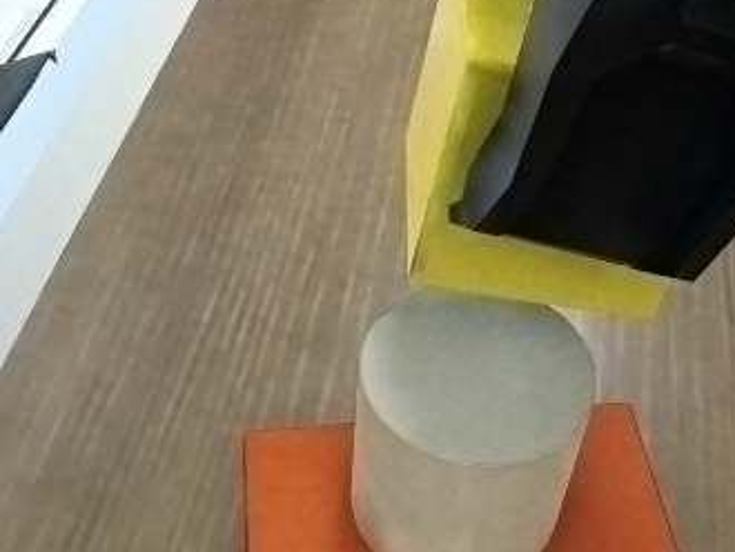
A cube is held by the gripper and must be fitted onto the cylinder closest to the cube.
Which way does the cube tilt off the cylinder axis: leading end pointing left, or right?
left

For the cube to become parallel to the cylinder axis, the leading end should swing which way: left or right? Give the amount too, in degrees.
6.2 degrees right

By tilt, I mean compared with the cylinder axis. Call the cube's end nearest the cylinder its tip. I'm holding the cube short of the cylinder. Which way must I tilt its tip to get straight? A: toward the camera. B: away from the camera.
B

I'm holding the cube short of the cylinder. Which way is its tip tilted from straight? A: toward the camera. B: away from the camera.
A

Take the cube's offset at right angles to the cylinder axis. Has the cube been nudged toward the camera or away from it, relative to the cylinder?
Away from it

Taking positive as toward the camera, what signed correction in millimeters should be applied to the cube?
+11.5 mm

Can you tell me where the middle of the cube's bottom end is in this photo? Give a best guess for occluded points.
(523,224)

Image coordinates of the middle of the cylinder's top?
(480,365)

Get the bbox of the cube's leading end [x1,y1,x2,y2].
[404, 135, 654, 323]

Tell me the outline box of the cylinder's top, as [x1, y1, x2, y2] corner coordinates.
[359, 280, 596, 464]

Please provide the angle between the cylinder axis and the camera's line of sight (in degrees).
40.0

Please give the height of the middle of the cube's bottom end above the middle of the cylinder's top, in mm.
14.3

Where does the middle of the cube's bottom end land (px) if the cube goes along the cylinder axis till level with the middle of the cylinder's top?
(507,303)

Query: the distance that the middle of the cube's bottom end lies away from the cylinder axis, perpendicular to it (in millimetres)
11.6
